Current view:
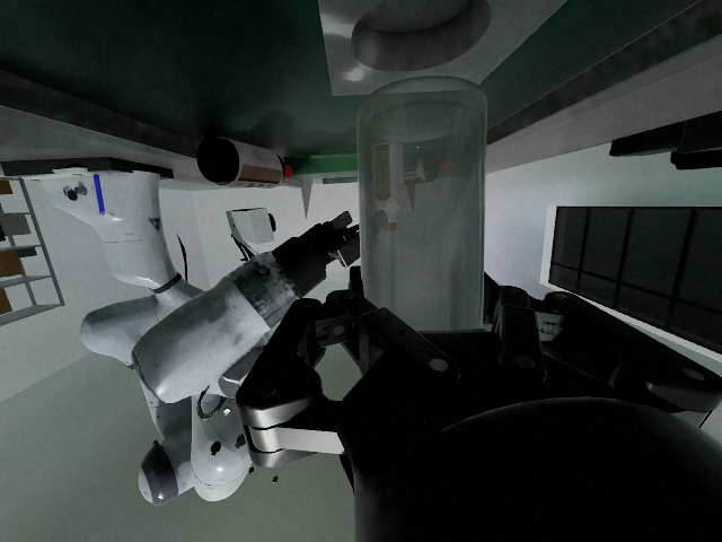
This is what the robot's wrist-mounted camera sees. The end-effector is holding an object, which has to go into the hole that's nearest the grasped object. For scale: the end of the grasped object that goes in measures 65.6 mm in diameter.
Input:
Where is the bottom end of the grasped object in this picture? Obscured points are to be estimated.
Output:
(417,109)
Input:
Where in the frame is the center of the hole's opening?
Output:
(416,39)
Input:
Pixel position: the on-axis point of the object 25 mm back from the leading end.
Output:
(417,158)
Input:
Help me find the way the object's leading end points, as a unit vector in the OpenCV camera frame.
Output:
[-0.03, -0.99, -0.11]
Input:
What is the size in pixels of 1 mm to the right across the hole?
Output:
2.1
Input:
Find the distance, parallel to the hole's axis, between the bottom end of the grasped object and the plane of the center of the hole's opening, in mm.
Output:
31.6 mm
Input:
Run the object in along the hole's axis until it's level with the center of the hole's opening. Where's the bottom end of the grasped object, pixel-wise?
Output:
(417,40)
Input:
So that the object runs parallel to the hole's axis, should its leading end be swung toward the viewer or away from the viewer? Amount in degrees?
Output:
7.4 degrees toward
